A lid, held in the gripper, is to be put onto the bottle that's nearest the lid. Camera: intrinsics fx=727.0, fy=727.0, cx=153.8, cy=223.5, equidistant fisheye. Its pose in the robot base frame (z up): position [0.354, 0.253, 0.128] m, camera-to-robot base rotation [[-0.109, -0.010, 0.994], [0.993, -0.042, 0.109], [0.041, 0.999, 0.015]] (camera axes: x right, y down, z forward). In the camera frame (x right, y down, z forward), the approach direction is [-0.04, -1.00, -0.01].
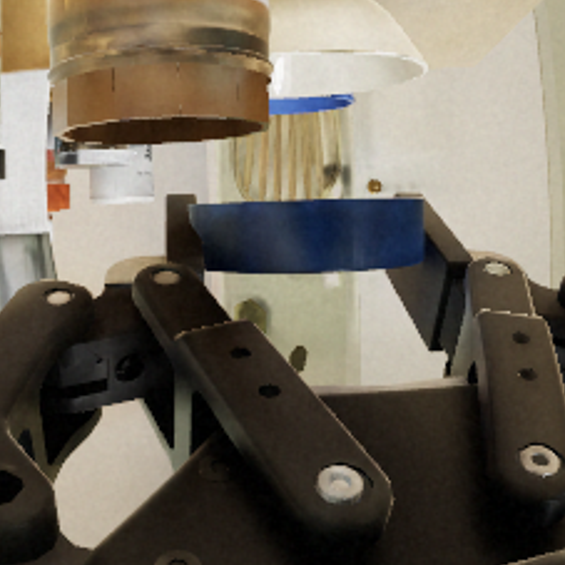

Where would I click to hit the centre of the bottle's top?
(163, 133)

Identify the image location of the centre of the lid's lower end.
(306, 201)

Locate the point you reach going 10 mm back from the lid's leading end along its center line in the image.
(307, 247)

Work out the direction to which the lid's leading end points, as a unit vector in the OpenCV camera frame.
[-0.03, -1.00, -0.01]

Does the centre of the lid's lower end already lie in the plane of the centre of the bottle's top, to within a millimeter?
No

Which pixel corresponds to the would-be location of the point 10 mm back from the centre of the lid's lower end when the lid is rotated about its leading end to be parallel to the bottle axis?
(307, 247)

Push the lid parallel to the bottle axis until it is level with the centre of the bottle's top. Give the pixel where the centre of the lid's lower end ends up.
(302, 132)

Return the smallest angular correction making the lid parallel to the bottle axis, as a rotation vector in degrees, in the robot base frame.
[-1, 0, 0]

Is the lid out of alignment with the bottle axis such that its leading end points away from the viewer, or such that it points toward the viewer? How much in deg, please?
0°

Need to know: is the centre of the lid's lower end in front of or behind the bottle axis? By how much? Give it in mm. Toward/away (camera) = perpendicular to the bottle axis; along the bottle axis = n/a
Hard to tell from this view: somewhere between 4.0 mm in front and 11.0 mm behind. I'd look again from closer, or from another side.

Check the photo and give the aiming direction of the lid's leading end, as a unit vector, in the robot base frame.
[0.00, 0.01, -1.00]

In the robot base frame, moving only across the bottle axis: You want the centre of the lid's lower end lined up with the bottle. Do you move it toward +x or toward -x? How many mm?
Unclear from this view: somewhere between 8.0 mm -x and 5.0 mm +x. I'd look again from closer, or from another side.
